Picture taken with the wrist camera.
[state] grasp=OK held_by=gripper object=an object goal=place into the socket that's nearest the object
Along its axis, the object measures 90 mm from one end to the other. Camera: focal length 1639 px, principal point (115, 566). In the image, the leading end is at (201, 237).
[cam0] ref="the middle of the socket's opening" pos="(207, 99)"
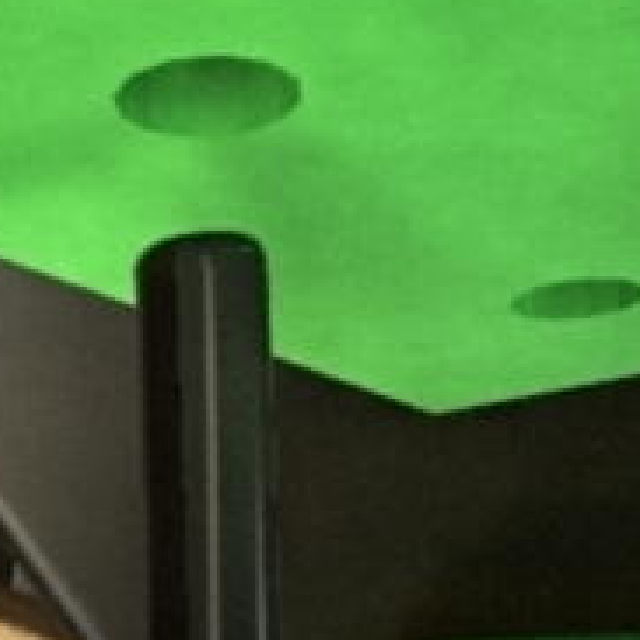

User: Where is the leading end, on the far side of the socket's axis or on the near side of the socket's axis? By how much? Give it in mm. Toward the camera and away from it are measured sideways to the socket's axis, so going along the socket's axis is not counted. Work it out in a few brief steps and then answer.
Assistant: Leading end at (201, 237), socket at (207, 99)
Gap along the axis ≈ 9.2 mm
Pushed straight in, it lands at (197, 116)
Its miss has a component of 17.3 px to the far side
Scale that way ≈ 5.91 px/mm
Offset = 17.3 / 5.91 = 2.9 mm
So: 2.9 mm to the far side
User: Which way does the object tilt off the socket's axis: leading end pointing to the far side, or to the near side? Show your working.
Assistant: If it were straight, the object would be seen about 70° from end-on
It's seen about 79° from end-on
Its tail end leans 79 - 70 = 9° to the far side, so its leading end points to the near side
So: Near side
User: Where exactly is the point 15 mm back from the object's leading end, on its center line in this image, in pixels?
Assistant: (209, 444)
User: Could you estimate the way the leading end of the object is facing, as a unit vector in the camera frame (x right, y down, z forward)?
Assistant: [-0.04, -1.00, -0.01]
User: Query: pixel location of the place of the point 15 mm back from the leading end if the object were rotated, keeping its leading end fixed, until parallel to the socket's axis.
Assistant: (208, 439)
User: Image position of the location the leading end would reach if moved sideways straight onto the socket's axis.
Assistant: (212, 222)
